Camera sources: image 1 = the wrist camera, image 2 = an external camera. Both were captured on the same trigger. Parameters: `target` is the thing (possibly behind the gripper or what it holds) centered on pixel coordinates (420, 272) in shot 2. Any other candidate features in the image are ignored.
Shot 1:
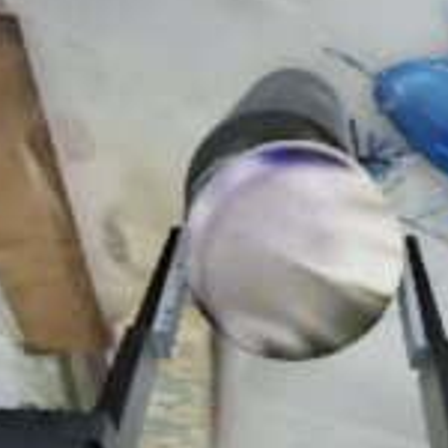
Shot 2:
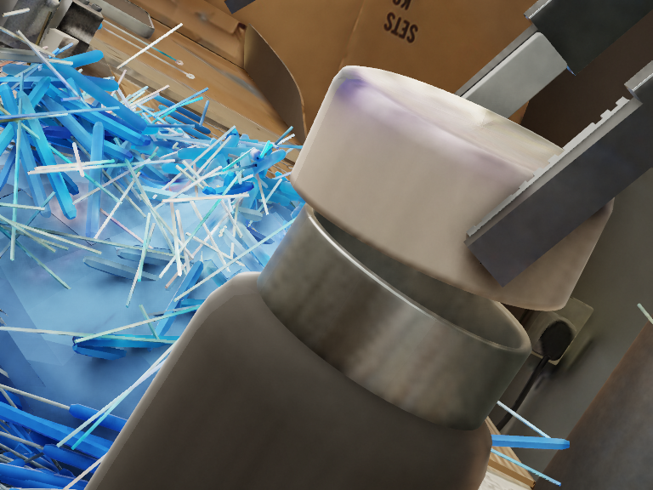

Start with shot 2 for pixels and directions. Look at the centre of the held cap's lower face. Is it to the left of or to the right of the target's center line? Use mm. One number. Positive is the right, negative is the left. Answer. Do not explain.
-3.0
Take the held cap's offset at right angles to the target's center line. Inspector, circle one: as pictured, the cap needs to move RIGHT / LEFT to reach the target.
Right
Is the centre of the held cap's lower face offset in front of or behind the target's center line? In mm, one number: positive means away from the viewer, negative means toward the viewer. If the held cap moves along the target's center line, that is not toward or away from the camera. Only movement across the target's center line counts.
10.7
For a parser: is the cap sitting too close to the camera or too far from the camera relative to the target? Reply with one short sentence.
It is too far from the camera.
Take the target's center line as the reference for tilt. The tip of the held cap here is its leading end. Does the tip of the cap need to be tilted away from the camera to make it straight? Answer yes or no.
no
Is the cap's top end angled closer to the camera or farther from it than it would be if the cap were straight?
It's angled closer to the camera.
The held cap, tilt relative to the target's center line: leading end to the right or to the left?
right
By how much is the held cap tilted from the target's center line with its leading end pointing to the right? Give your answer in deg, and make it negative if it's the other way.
8
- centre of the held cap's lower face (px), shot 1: (293, 237)
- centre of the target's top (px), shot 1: (264, 228)
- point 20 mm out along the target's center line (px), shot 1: (257, 251)
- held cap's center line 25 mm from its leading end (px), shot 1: (291, 259)
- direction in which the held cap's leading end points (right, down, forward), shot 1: [0.05, -0.22, 0.97]
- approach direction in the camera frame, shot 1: [0.06, -0.35, 0.93]
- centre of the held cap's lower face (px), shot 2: (428, 236)
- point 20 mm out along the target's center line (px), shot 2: (470, 197)
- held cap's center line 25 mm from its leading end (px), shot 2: (475, 137)
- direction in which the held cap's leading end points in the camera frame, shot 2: [-0.40, 0.88, 0.24]
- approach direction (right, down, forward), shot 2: [-0.53, 0.82, 0.21]
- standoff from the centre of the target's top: 5.6 mm
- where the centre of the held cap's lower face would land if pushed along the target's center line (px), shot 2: (414, 257)
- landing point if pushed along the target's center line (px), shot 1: (294, 231)
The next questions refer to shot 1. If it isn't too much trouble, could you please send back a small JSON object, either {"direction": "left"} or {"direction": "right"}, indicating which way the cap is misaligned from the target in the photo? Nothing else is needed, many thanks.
{"direction": "right"}
